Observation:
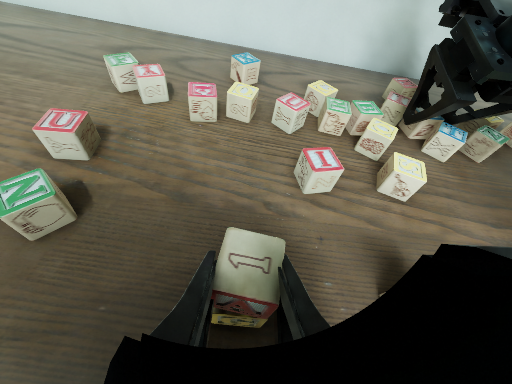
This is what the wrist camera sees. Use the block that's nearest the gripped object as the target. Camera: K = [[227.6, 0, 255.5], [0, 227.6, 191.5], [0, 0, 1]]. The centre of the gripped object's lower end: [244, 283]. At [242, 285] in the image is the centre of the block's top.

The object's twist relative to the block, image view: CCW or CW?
CW
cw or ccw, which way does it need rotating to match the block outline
ccw
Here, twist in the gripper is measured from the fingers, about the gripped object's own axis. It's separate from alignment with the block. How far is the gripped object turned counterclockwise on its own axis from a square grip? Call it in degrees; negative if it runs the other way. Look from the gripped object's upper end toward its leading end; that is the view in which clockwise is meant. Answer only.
-10
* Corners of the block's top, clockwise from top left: [220, 255], [269, 261], [268, 319], [211, 313]
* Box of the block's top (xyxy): [211, 255, 269, 319]
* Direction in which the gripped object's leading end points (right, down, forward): [-0.15, 0.62, 0.77]
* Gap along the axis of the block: 2.0 mm
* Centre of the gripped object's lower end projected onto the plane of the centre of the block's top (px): [243, 284]
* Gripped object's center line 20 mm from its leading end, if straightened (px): [248, 270]
